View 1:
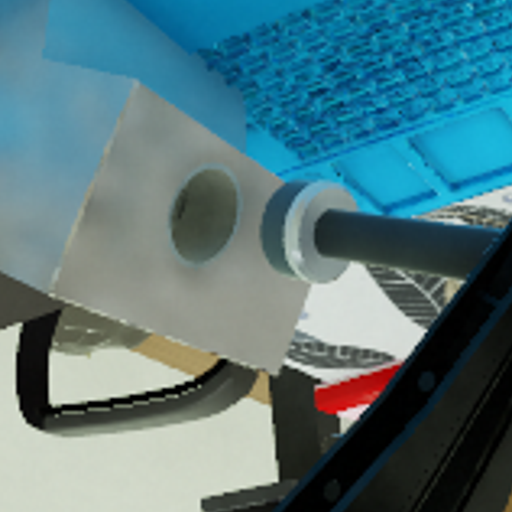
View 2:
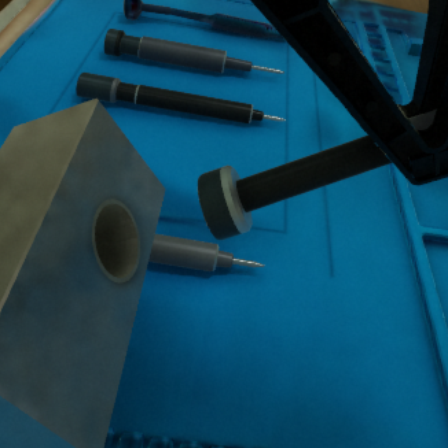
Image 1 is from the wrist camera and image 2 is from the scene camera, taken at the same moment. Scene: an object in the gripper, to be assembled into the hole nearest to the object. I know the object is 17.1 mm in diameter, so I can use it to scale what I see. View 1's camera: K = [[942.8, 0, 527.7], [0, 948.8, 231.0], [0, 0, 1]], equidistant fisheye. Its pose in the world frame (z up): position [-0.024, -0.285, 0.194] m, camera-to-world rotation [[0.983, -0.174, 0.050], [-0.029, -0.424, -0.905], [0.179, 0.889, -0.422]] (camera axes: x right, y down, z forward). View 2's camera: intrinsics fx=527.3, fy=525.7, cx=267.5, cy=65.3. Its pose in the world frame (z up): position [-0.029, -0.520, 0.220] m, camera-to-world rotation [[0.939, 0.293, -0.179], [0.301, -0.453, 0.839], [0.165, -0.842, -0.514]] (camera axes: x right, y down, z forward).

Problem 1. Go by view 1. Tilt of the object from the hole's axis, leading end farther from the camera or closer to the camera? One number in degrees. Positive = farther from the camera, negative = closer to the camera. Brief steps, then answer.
If it were straight, the object would be seen about 54° from end-on
It's seen about 45° from end-on
Its tail end leans 54 - 45 = 9° closer to the camera, so its leading end points farther from the camera
Final answer: +9
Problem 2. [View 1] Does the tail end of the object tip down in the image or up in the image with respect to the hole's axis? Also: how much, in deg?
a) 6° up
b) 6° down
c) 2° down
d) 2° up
a
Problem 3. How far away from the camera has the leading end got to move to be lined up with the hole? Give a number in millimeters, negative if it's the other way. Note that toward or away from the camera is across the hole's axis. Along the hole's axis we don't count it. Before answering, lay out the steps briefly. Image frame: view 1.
View 1: leading end at [293, 228], hole at [205, 216]
View 2: leading end at [208, 207], hole at [117, 239]
Let g be the gap along the axis, d the offset away from view 1's camera, and s the offset downward in view 1
s ≈ -2.8 mm
In view 1 it looks 15.3 mm out along the axis: 0.75 g + 0.67 d + 0.01 s = 15.3
In view 2 it looks 22.8 mm out along the axis: 0.84 g - 0.32 d - 0.44 s = 22.8
Solving: g = 24.1 mm, d = -4.1 mm
Final answer: +4.1
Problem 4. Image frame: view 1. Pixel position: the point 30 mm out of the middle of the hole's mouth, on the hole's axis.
[327, 255]
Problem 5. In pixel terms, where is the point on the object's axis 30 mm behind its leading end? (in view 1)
[429, 247]
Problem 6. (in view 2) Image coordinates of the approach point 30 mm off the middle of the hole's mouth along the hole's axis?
[223, 211]
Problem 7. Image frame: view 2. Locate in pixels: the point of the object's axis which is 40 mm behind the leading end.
[358, 156]
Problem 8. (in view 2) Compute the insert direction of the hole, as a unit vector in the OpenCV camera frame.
[-0.92, 0.31, 0.23]
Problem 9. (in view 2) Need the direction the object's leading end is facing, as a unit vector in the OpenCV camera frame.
[-0.94, 0.34, 0.04]
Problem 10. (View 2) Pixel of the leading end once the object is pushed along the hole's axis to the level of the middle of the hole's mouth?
[126, 230]
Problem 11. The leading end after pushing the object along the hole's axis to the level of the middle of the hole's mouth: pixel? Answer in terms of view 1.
[196, 197]
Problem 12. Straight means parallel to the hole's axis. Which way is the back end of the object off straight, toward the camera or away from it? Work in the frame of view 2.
Away from the camera, by 10°.
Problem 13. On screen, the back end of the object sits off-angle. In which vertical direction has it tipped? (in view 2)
Up
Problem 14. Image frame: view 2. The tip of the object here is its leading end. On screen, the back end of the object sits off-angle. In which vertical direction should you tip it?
Down
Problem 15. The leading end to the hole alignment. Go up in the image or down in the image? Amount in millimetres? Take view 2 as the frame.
down, 1.7 mm
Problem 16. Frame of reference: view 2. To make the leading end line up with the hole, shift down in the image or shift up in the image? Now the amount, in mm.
down, 1.7 mm
